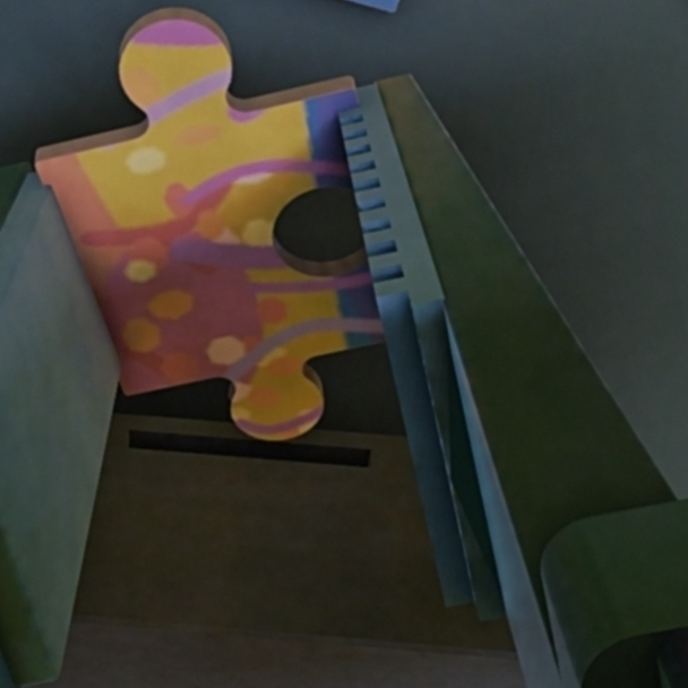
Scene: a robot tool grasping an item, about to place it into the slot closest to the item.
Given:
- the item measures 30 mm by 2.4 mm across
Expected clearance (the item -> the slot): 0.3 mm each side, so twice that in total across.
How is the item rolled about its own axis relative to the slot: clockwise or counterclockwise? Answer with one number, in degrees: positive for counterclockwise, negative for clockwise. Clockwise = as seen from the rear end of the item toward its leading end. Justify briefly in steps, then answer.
Across its leading end, its midline runs from (254, 438) to (318, 425)
Matched to the slot, that would run from (254, 435) to (318, 427)
So it's rolled about 6° counterclockwise
So: 6
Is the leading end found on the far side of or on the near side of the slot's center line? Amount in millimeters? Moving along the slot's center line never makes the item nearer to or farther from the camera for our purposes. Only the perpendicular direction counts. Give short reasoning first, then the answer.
Leading end at (286, 431), slot at (248, 448)
Gap along the axis ≈ 18.2 mm
Pushed straight in, it lands at (274, 539)
Its miss has a component of 87.6 px to the near side
Scale that way ≈ 6.45 px/mm
Offset = 87.6 / 6.45 = 13.6 mm
So: near side, 13.6 mm
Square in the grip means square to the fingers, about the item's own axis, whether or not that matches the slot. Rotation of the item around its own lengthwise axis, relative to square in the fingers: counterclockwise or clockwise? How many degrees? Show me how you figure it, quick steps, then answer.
Across its leading end, its midline runs from (254, 438) to (318, 425)
Square in the fingers, that would run from (254, 438) to (318, 425)
So it's rolled about 0°
So: 0°
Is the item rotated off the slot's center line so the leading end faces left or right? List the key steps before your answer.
Leading end at (286, 431)
50 mm back along its center line: (164, 28)
If it were straight, that would be at (332, 24)
The difference has a component of 167.2 px left
At about 11.66 px/mm, that's 167.2 / 11.66 = 14.3 mm
Its rear end leans asin(14.3 / 50) = 17° that way, so its leading end points right
So: right
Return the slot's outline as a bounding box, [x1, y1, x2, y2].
[126, 429, 371, 467]
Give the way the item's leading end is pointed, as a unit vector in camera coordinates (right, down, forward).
[0.24, 0.80, 0.55]
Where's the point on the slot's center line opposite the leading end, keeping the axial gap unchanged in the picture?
(258, 342)
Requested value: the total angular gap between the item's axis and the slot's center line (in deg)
17°
